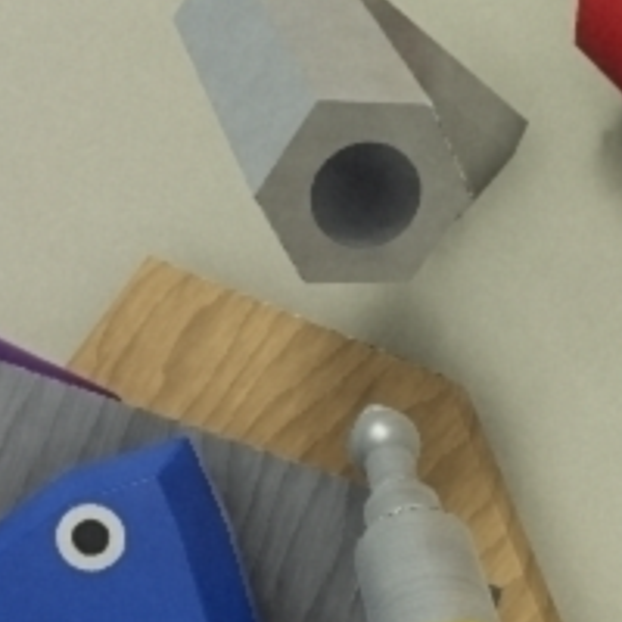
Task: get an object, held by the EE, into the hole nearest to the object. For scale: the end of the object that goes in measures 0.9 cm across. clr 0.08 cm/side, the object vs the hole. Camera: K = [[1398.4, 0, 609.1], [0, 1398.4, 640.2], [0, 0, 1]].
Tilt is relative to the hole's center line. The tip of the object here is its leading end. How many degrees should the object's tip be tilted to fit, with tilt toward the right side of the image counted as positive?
-6°
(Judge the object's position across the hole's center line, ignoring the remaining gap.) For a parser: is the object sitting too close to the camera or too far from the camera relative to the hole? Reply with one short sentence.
It is too far from the camera.
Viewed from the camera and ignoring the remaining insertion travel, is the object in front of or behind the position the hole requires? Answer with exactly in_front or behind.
behind
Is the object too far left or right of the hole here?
left
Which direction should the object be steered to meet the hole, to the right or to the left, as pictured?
It should be steered to the right.
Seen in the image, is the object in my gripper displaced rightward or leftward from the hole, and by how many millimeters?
Leftward, 8 mm
